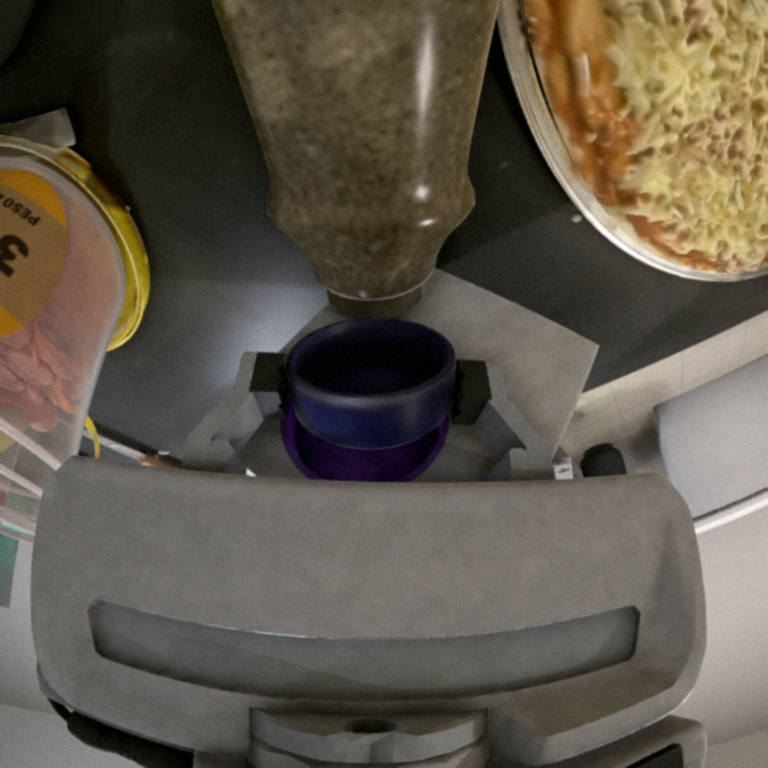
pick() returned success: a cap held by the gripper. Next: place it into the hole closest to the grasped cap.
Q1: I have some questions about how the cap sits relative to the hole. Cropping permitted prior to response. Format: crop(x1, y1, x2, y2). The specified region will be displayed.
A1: crop(230, 220, 550, 540)
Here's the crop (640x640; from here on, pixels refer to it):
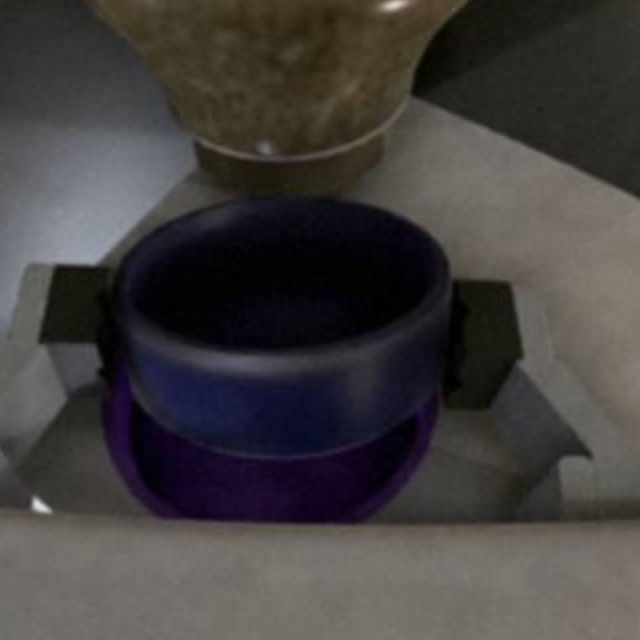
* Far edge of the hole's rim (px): (248, 263)
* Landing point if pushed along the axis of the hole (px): (289, 388)
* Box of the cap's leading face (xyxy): [132, 282, 440, 463]

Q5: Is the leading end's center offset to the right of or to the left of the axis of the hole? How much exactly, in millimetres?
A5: Right, 4.3 mm

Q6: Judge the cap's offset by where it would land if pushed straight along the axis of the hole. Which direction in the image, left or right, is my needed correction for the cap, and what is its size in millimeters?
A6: Left, 4.3 mm
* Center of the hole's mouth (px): (266, 385)

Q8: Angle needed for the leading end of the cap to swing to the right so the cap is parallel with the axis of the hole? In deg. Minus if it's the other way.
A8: 5

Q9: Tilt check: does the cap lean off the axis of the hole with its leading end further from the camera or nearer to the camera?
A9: Nearer

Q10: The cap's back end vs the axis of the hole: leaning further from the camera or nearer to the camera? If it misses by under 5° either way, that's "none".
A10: Further
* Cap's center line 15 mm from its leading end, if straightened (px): (279, 312)

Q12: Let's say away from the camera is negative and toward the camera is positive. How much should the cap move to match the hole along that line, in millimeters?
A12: -1.5 mm

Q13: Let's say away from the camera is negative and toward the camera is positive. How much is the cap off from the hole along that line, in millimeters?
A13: +1.5 mm
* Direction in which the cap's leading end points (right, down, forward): [0.03, 0.84, 0.54]
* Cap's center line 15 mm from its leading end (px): (281, 286)
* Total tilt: 24°
